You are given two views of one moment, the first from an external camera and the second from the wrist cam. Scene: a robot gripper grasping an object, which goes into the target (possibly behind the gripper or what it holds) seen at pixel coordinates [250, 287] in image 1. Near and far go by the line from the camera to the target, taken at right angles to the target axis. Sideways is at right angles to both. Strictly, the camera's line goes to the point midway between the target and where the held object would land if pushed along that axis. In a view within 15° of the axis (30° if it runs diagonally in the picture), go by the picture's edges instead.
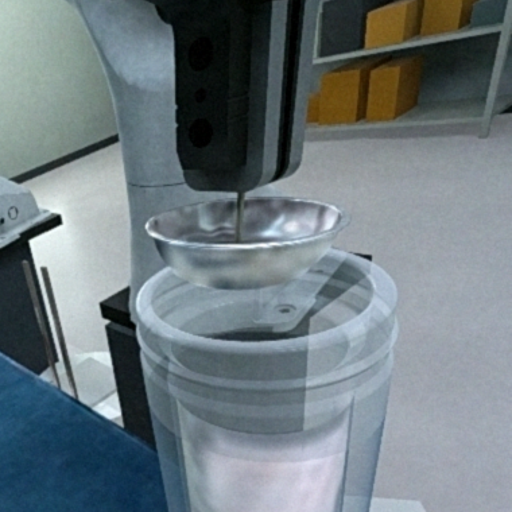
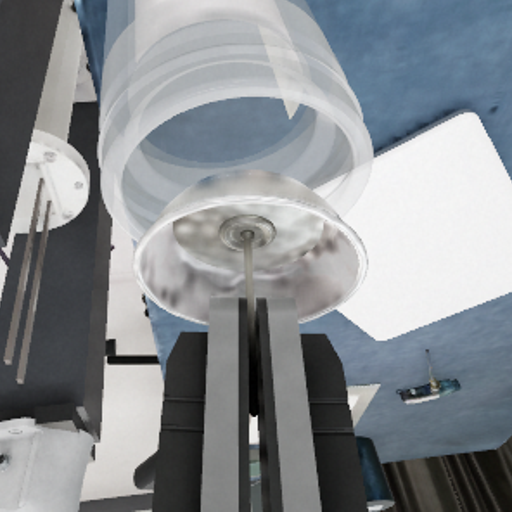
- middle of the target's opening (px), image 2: [239, 188]
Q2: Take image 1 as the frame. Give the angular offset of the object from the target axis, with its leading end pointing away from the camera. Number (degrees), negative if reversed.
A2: -5
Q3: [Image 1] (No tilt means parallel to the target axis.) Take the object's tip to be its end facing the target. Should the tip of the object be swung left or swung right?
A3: It should be swung right.
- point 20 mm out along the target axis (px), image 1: [249, 218]
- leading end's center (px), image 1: [235, 270]
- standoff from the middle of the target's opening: 0.48 cm
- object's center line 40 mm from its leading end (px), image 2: [253, 409]
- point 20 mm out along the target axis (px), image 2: [253, 266]
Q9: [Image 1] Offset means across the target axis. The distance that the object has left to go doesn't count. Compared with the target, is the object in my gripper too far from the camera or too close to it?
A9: It's too far from the camera.
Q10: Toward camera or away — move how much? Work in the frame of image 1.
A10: 1.2 mm toward the camera.
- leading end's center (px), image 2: [246, 214]
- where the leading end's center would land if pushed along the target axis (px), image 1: [236, 286]
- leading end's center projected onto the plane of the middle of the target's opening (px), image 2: [243, 197]
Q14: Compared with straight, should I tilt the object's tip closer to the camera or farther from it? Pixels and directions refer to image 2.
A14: Closer to the camera.
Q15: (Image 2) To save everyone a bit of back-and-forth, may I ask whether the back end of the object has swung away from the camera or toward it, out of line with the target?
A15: Toward
